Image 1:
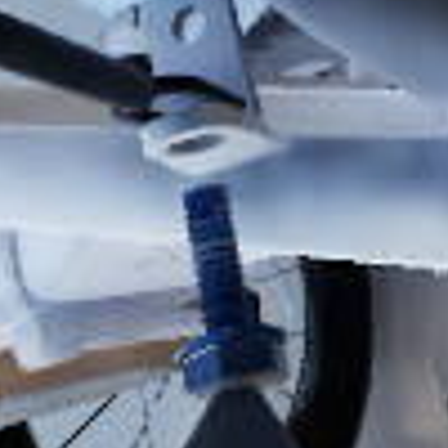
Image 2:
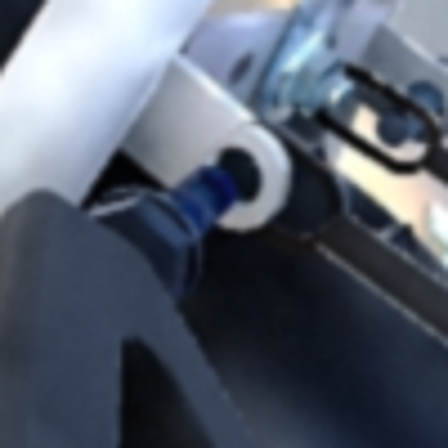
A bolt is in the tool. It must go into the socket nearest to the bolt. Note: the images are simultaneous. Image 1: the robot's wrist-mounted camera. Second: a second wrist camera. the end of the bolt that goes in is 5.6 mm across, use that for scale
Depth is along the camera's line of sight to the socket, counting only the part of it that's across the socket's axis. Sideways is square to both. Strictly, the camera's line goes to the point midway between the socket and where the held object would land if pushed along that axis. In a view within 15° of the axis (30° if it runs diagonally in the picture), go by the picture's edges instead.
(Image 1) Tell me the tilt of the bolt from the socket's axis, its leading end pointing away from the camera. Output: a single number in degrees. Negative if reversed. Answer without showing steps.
8

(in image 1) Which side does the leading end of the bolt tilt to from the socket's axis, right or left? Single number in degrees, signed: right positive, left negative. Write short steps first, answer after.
Leading end at (204, 194)
20 mm back along its center line: (236, 369)
If it were straight, that would be at (240, 373)
The difference has a component of 3.3 px left
At about 9.35 px/mm, that's 3.3 / 9.35 = 0.4 mm
Its back end leans asin(0.4 / 20) = 1° that way, so its leading end points right
Final answer: 1

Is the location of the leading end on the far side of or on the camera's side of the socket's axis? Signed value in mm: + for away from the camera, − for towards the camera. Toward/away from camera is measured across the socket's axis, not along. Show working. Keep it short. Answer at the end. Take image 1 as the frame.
Image 1: leading end at (204, 194), socket at (196, 144)
Image 2: leading end at (211, 191), socket at (233, 177)
Let g be the gap along the axis, d the offset away from image 1's camera, and s the offset to the right in image 1
s ≈ -0.2 mm
In image 1 it looks 5.9 mm out along the axis: 0.96 g + 0.28 d = 5.9
In image 2 it looks 0.4 mm across the axis (down is positive): -0.99 d + 0.15 s = 0.4
Solving: g = 6.3 mm, d = -0.4 mm
Final answer: -0.4
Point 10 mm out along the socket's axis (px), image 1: (212, 226)
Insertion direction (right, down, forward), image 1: [-0.21, -0.89, 0.41]
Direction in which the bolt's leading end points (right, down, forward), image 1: [-0.19, -0.83, 0.53]
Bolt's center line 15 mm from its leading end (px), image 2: (153, 238)
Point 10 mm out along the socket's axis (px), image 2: (191, 195)
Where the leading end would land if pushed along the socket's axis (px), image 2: (236, 180)
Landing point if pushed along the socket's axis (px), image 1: (194, 143)

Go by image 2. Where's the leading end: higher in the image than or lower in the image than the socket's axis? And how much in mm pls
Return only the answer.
Lower, 0.4 mm
